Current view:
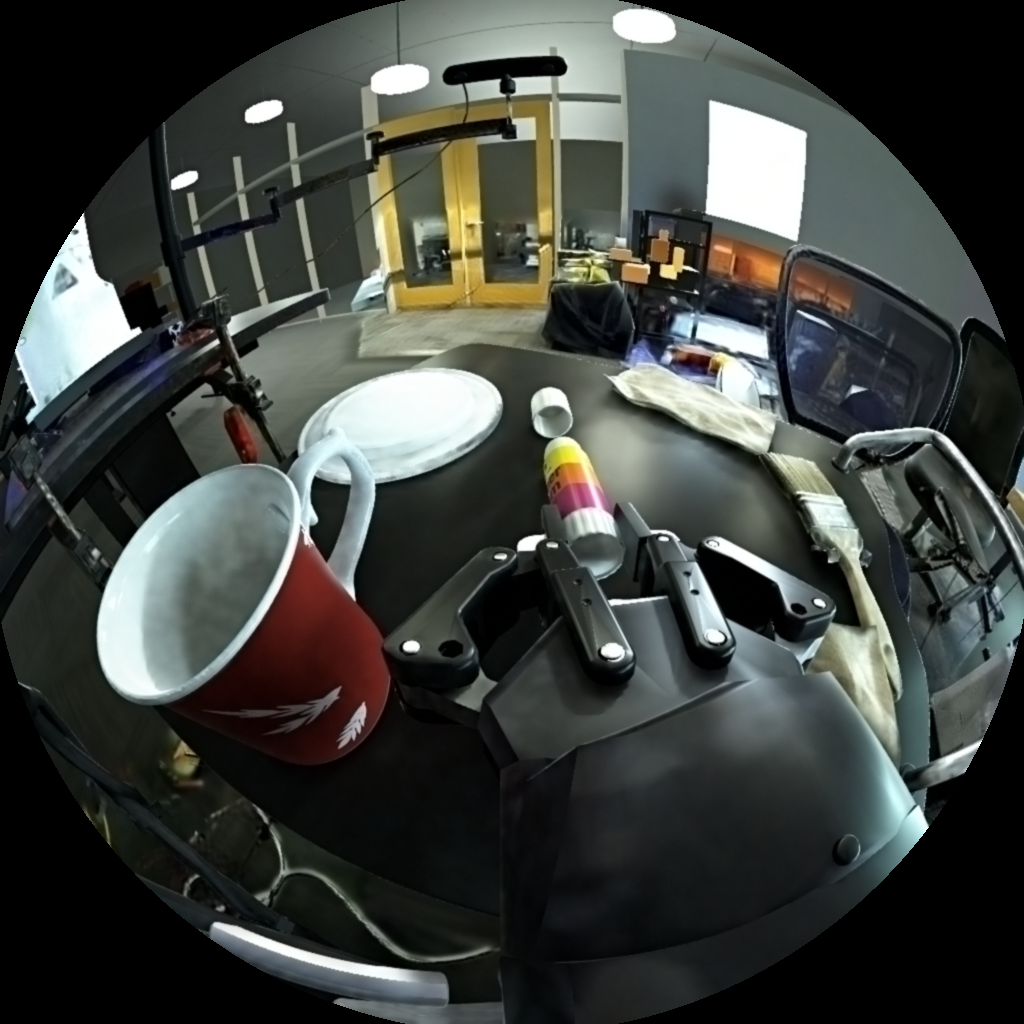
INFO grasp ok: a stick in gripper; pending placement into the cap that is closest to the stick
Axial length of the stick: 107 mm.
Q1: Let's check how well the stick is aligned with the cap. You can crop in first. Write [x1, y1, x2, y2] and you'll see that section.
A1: [460, 390, 670, 600]
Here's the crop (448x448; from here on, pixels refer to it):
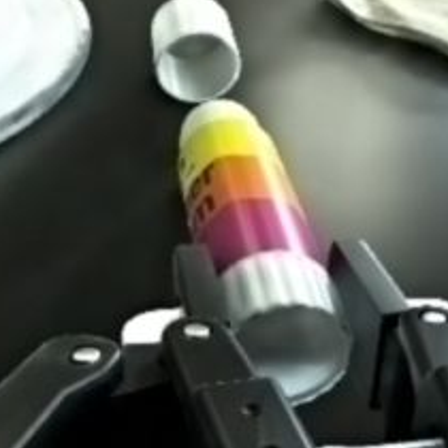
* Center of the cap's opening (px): (198, 67)
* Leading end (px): (218, 133)
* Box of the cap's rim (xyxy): [158, 32, 237, 99]
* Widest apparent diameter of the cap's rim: 79 px
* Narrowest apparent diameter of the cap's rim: 66 px
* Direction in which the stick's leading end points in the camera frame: [-0.02, -0.57, 0.82]
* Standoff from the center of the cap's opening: 36 mm
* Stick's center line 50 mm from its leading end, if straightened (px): (238, 241)
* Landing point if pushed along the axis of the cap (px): (205, 73)
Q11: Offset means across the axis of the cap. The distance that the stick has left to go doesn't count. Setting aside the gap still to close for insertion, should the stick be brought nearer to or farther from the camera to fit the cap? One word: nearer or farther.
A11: nearer
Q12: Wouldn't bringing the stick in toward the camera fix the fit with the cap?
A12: Yes
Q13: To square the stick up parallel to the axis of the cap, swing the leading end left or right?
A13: Right
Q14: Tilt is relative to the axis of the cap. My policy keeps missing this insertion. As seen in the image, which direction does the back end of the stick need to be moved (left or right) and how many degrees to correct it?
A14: Left, 3 degrees
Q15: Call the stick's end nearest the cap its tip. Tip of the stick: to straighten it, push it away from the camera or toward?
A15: Toward
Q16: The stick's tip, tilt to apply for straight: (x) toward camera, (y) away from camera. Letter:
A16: x
